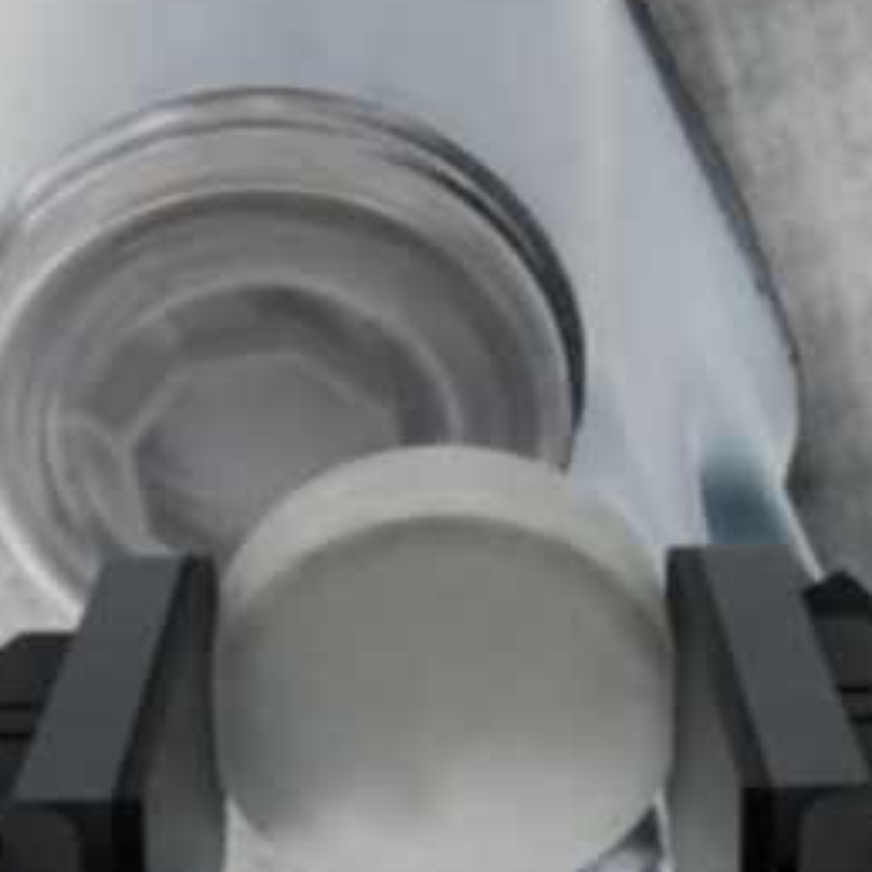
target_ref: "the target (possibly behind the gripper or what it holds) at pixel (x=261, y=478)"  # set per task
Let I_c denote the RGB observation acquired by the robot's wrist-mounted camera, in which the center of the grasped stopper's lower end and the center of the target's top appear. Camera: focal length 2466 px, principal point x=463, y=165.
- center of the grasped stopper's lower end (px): x=442, y=645
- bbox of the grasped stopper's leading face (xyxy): [213, 446, 670, 830]
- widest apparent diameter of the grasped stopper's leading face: 458 px
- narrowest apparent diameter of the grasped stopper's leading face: 382 px
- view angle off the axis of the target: 31°
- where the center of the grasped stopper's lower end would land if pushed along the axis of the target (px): x=433, y=349
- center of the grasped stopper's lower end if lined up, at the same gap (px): x=231, y=795
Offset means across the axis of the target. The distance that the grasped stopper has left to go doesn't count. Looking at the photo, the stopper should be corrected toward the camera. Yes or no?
No
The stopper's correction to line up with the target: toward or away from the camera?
Away
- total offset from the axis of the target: 1.9 cm
